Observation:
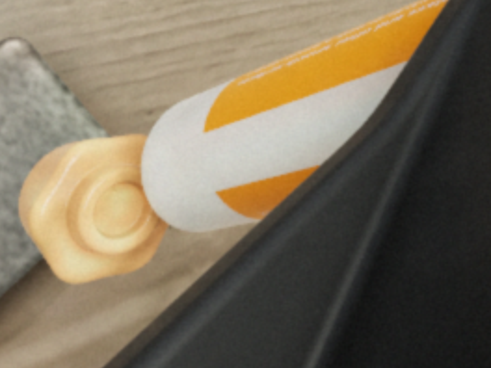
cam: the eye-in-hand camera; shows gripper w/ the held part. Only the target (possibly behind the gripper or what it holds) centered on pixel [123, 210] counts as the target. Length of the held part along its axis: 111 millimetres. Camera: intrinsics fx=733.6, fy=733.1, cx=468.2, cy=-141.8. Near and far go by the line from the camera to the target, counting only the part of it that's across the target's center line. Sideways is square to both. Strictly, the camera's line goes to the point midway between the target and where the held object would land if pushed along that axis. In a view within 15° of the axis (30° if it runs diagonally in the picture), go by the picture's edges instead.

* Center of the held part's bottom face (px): [203, 161]
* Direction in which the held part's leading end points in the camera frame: [-0.71, 0.39, 0.58]
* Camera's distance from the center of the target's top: 11.7 cm
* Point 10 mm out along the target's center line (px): [145, 218]
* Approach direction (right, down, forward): [-0.62, 0.26, 0.74]
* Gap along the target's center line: 3.5 mm
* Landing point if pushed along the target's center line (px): [194, 160]
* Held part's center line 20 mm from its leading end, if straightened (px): [262, 169]
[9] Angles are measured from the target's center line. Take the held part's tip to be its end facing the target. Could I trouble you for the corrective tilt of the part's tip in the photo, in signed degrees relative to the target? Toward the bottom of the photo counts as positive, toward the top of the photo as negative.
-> -12°
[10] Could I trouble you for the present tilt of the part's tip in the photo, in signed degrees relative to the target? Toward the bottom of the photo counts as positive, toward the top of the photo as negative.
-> +12°
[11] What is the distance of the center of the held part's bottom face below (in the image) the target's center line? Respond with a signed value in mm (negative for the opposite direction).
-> -7.8
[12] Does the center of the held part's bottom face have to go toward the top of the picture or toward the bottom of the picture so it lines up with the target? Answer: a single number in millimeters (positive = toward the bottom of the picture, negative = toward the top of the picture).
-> 7.8
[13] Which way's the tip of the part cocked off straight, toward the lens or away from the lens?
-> Toward
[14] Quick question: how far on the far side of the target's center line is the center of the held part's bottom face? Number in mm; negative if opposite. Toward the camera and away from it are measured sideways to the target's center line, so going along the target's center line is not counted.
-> 7.0
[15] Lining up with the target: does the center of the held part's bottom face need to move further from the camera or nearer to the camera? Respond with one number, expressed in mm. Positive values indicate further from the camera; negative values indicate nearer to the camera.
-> -7.0
